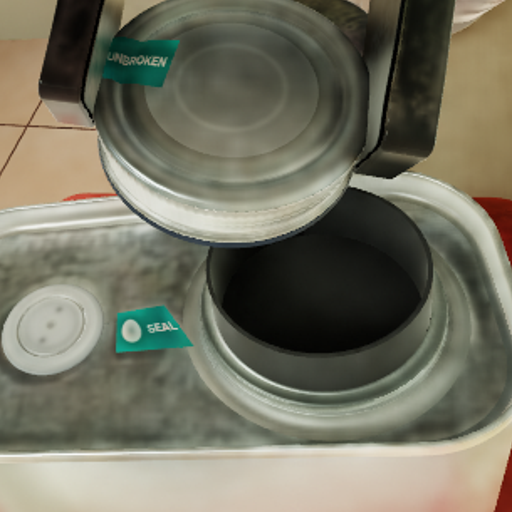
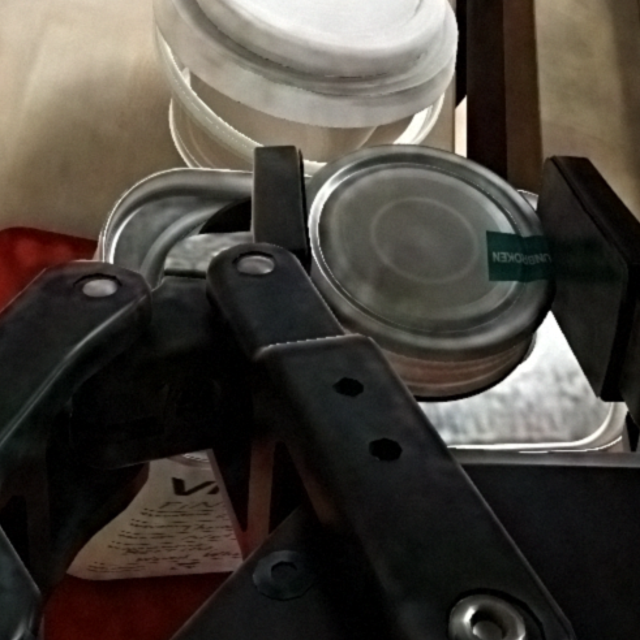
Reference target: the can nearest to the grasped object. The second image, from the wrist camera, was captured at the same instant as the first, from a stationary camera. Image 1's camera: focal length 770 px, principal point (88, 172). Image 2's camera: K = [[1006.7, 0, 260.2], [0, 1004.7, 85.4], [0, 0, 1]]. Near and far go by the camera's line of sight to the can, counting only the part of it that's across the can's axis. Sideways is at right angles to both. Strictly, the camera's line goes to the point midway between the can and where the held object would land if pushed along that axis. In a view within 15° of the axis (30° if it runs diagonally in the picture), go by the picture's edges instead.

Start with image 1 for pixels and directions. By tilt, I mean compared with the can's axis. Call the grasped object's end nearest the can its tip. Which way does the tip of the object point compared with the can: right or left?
Left

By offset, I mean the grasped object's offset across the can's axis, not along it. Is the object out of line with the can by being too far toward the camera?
No

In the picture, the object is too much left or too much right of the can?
Too much left

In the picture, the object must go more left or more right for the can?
More right

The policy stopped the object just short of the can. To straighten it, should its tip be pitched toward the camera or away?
Its tip should be pitched toward the camera.

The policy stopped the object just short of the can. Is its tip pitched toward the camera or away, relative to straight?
Its tip is pitched away from the camera.

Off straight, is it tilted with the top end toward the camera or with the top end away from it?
Top toward
